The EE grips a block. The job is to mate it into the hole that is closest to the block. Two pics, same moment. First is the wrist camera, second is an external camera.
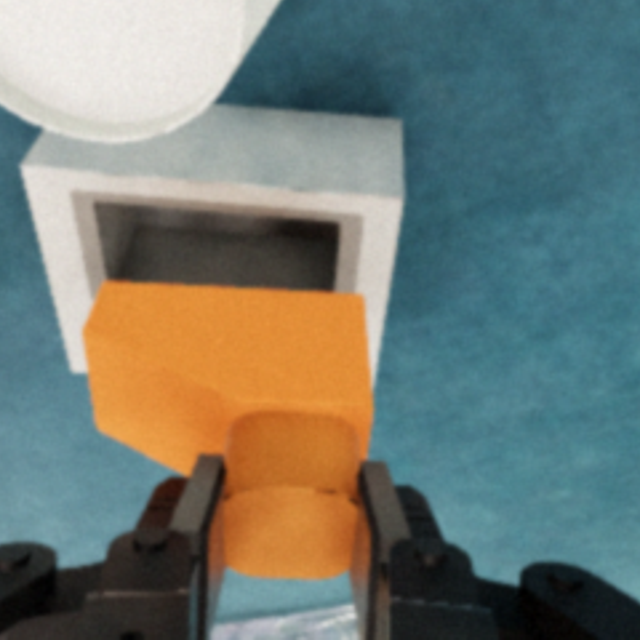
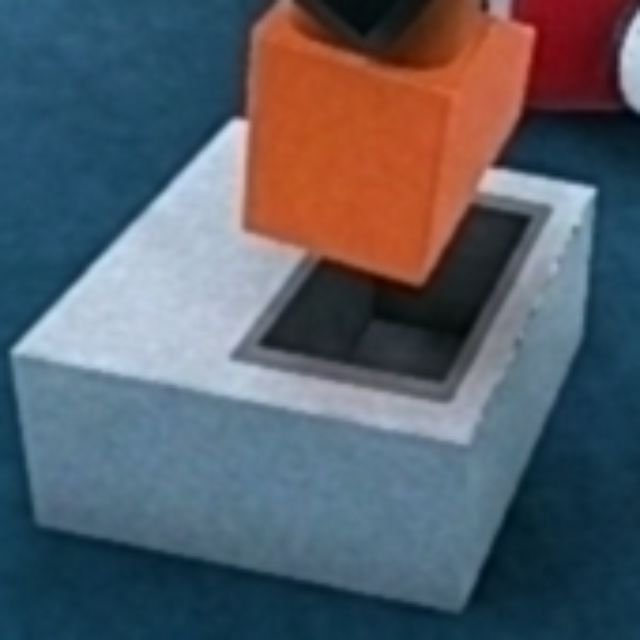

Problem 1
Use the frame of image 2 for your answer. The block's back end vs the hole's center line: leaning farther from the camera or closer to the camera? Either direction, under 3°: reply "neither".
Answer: closer
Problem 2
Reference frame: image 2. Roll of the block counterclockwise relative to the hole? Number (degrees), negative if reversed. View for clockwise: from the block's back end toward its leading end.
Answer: 0
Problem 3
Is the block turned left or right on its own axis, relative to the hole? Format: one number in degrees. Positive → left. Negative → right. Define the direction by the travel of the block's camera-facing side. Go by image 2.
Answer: 0
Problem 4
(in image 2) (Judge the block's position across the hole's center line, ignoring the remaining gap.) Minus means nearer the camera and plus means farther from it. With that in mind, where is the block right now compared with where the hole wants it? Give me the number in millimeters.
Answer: -8 mm
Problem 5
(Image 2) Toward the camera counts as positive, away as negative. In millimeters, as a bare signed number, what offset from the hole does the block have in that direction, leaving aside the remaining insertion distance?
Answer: 8
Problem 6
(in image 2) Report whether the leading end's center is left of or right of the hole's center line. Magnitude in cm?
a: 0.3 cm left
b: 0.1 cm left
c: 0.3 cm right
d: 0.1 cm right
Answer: a
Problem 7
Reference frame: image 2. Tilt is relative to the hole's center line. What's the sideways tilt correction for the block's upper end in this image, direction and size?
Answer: Left, 6°
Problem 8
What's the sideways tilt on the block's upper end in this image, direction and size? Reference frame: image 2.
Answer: Right, 6°
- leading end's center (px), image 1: (233, 337)
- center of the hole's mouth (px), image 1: (218, 261)
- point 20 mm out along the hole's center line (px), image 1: (205, 311)
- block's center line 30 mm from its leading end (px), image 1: (220, 425)
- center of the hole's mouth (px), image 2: (405, 275)
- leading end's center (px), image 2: (390, 167)
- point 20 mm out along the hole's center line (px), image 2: (407, 185)
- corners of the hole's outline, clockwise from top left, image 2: (374, 184), (534, 215), (443, 384), (255, 346)
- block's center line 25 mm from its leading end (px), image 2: (406, 46)
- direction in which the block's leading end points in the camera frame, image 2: [-0.24, 0.72, 0.65]
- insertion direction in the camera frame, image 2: [-0.13, 0.79, 0.60]
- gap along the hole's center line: 2.8 cm
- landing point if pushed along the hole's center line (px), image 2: (389, 296)
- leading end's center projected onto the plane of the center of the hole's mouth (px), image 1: (249, 265)
